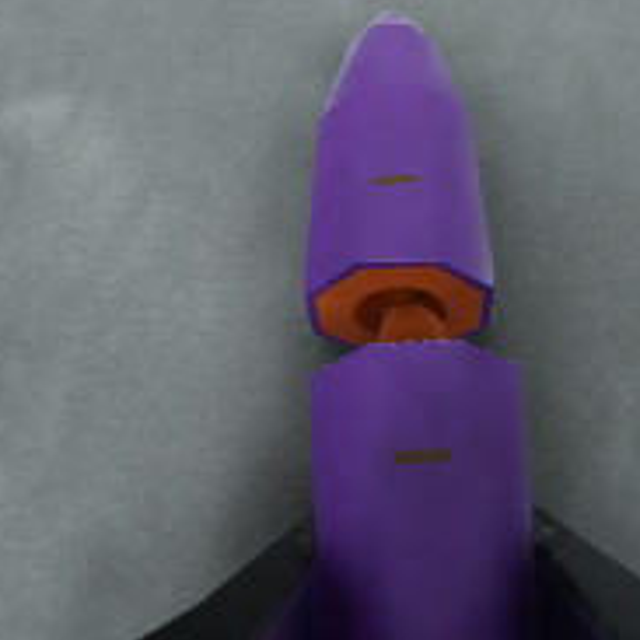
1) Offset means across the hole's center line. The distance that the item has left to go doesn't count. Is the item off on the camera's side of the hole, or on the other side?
the camera's side
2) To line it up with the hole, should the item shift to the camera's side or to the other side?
the other side
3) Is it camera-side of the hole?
Yes.
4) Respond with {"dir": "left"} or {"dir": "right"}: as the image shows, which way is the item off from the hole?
{"dir": "right"}
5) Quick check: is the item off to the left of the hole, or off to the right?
It's off to the right.
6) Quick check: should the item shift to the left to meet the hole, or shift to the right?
It should shift to the left.
